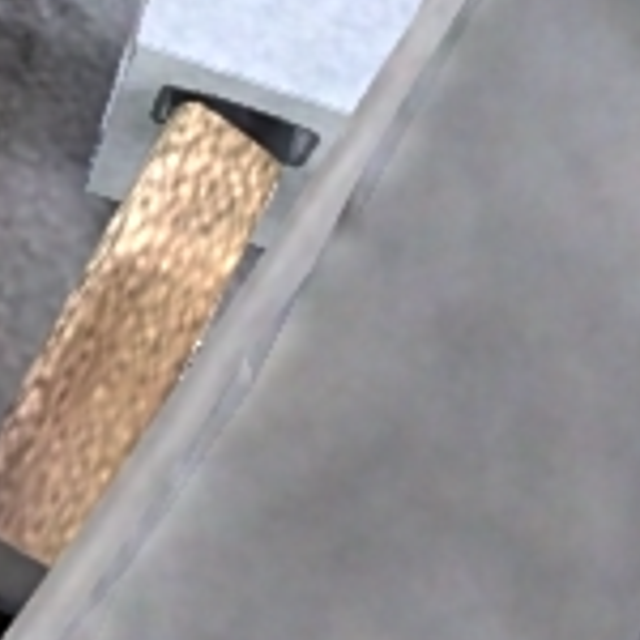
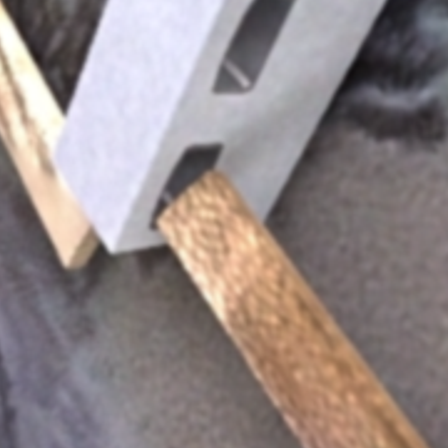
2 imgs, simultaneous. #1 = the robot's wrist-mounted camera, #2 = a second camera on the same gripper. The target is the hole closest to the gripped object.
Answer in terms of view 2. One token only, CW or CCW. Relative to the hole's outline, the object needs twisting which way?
CCW
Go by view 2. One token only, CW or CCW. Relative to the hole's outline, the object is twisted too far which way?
CW
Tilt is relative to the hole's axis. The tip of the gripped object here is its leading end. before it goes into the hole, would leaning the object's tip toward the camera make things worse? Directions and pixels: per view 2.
yes
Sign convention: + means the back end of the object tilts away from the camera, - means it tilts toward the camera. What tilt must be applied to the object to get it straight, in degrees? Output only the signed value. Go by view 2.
-14
